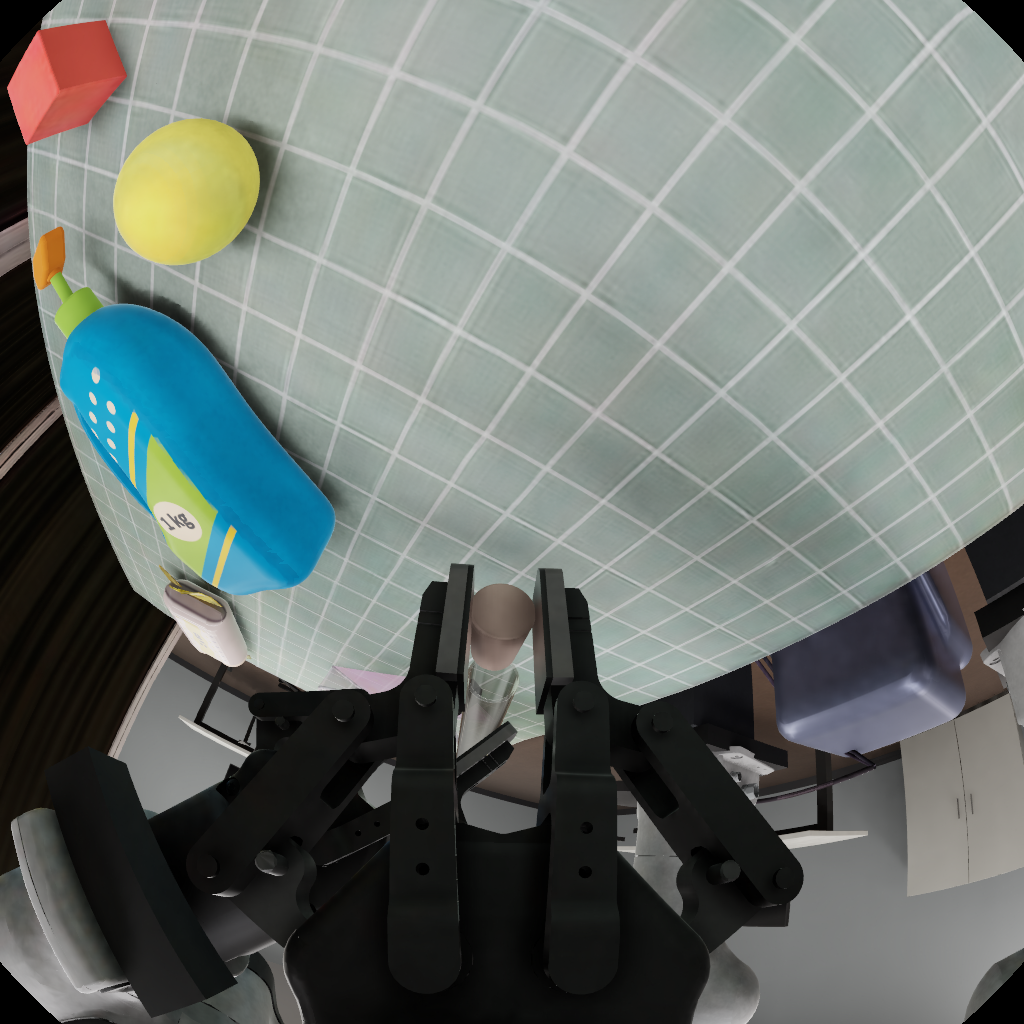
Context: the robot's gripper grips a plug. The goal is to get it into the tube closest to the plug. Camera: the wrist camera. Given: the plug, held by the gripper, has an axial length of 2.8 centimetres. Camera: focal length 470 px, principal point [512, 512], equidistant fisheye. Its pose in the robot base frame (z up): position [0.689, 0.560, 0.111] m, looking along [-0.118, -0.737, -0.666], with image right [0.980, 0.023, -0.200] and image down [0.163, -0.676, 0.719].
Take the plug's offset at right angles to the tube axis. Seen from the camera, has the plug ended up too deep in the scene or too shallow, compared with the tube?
Too deep
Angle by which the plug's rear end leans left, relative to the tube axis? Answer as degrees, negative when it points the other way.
0
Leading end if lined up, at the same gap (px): [496, 663]
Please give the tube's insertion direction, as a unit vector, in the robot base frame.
[-0.11, -0.99, -0.01]
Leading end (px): [493, 650]
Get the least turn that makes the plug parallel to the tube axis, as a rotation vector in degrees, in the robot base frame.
[2, 0, 0]
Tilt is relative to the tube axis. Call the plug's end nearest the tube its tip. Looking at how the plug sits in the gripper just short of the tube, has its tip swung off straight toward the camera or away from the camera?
Its tip has swung 2° toward the camera.
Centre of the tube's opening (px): [493, 677]
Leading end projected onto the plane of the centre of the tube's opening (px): [489, 665]
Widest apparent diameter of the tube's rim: 47 px
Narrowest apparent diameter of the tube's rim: 42 px
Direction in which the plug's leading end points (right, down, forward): [-0.14, 0.68, 0.72]
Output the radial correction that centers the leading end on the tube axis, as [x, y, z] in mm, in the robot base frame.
[2.3, -0.3, 4.4]
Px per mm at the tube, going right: 2.8
